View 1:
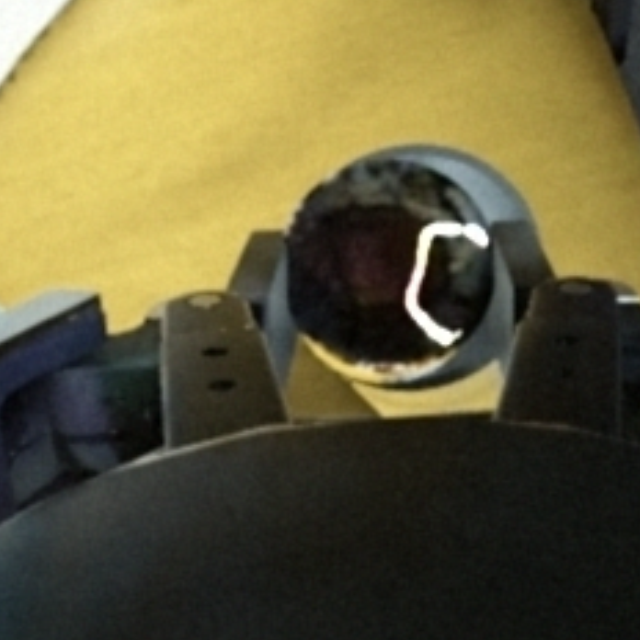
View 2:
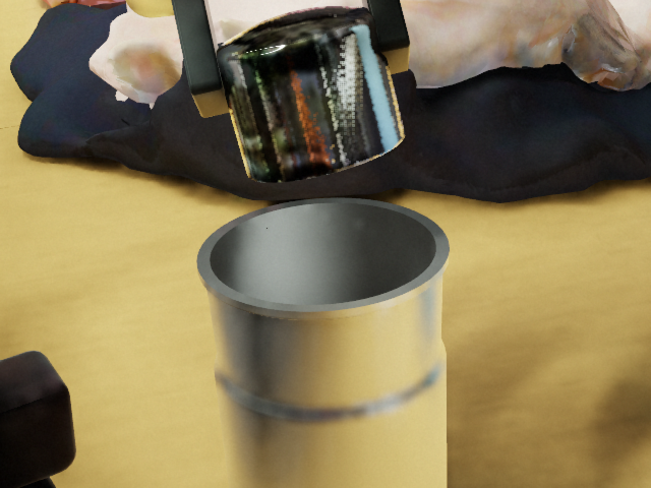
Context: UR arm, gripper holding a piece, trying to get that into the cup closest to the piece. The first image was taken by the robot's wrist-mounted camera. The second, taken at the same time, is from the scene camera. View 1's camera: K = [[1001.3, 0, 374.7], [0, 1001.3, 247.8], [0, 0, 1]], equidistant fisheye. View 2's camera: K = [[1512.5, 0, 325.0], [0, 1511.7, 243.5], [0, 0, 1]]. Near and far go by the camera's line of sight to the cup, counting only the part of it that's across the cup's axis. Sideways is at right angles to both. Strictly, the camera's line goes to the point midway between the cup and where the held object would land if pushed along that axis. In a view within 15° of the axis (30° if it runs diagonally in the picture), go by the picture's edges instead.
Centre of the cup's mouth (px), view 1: [411, 264]
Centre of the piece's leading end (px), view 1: [384, 288]
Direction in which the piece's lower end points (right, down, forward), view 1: [-0.02, 0.17, 0.99]
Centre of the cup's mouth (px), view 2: [322, 254]
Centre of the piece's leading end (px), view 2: [326, 156]
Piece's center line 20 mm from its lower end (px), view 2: [304, 72]
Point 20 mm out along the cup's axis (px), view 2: [317, 174]
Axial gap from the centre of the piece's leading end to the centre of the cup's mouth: 19 mm
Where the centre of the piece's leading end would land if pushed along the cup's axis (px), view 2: [331, 231]
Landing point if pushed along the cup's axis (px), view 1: [398, 315]
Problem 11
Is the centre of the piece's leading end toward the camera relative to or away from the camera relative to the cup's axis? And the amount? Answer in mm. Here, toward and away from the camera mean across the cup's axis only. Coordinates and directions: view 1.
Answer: 9 mm toward
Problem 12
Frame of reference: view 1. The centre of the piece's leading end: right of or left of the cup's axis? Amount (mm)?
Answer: 7 mm left
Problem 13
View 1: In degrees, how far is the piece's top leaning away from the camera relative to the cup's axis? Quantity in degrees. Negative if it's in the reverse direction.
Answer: -14
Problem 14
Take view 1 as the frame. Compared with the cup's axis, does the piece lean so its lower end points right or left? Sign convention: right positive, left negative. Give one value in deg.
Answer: -6
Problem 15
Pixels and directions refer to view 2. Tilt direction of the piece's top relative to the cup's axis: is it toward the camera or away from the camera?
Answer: Away
